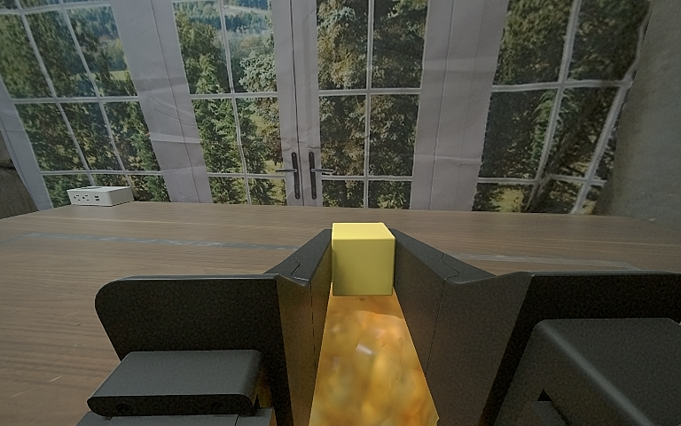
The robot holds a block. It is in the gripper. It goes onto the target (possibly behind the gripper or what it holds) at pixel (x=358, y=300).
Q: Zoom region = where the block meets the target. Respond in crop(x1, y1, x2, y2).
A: crop(310, 220, 420, 330)
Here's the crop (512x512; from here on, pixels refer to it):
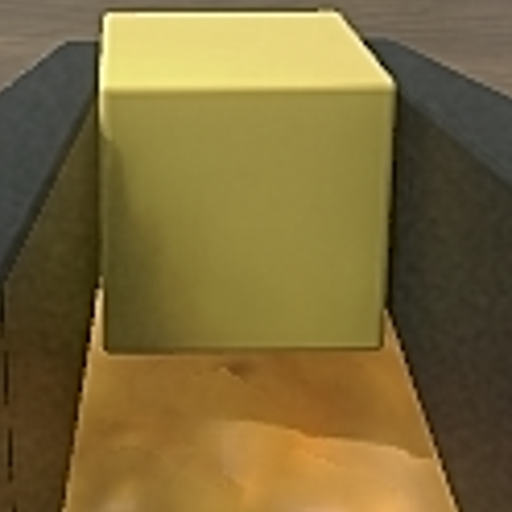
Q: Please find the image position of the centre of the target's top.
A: x=222, y=372
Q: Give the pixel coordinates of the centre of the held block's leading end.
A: x=230, y=286
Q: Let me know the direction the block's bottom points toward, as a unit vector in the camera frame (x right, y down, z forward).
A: [0.00, 0.98, 0.20]
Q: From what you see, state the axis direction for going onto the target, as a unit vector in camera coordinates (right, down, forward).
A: [0.01, 0.96, 0.29]
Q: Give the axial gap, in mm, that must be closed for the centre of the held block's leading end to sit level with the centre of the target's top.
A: 6 mm
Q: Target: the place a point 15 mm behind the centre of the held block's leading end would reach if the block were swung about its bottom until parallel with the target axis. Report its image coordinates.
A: x=232, y=146
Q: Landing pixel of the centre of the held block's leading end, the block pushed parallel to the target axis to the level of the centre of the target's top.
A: x=229, y=334
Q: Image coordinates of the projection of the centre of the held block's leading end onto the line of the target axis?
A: x=223, y=321
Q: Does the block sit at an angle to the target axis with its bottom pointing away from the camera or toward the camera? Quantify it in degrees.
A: 5 degrees toward
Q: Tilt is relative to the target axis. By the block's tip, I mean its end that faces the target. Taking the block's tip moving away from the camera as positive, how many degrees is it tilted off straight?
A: -5°
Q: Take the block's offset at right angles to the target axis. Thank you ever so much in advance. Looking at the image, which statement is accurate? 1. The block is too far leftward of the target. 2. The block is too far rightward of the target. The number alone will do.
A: 2
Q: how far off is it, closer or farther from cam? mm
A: farther, 6 mm
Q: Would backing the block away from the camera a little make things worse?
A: Yes
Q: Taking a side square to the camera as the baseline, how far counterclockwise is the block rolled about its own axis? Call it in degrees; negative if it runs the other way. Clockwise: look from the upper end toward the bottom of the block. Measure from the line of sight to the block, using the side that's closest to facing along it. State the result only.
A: 6
